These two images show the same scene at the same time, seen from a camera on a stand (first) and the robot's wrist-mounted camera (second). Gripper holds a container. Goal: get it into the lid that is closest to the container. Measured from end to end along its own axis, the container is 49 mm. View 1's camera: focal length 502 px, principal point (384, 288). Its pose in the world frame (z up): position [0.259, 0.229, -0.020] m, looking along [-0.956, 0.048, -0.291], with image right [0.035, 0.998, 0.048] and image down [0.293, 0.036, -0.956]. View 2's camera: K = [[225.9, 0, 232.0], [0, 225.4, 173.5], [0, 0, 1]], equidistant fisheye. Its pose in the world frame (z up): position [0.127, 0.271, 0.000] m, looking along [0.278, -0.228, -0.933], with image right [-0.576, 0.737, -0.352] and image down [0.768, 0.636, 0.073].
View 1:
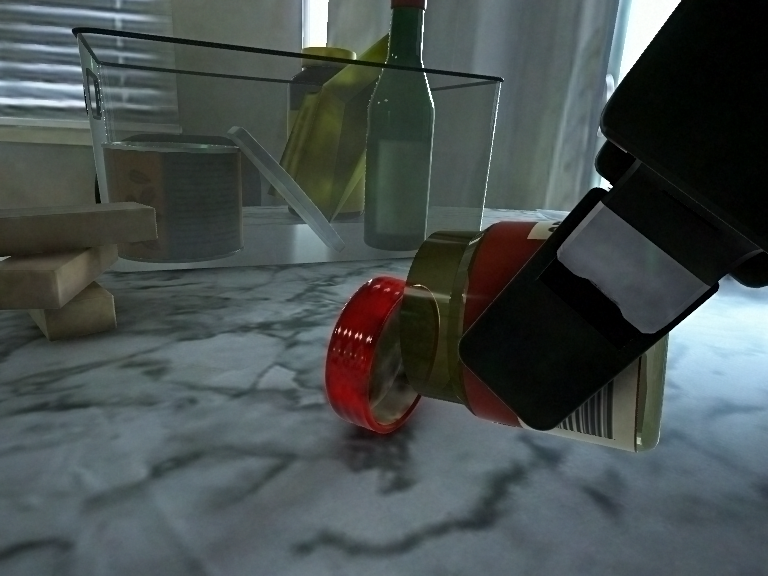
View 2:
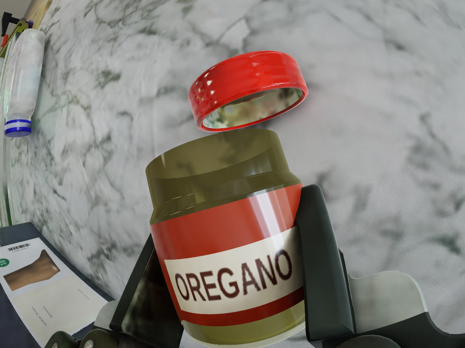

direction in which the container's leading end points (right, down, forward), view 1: [-0.86, -0.07, 0.50]

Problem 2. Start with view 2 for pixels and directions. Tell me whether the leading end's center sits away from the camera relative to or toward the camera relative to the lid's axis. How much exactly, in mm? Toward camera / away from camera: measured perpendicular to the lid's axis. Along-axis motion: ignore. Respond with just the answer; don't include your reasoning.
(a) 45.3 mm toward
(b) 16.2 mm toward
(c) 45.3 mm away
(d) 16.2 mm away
b

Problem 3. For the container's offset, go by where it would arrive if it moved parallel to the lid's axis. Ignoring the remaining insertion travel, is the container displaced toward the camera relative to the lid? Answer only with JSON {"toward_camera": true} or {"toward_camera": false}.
{"toward_camera": true}
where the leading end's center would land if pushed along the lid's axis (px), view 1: (389, 301)
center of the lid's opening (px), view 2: (253, 111)
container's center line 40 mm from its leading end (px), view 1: (620, 332)
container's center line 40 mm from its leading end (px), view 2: (250, 287)
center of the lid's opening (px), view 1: (406, 359)
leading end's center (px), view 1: (439, 313)
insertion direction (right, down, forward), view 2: [-0.29, -0.96, 0.04]

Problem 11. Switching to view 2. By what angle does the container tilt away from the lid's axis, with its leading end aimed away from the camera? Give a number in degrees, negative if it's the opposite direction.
+7

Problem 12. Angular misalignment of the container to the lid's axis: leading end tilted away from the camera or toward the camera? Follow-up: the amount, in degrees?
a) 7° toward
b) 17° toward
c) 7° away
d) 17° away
c
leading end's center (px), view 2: (212, 157)

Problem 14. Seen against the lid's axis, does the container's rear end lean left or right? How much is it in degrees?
0°
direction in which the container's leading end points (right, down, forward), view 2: [-0.27, -0.95, 0.16]
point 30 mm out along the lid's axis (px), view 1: (508, 389)
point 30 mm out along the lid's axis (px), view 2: (278, 188)
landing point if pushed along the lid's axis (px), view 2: (200, 114)
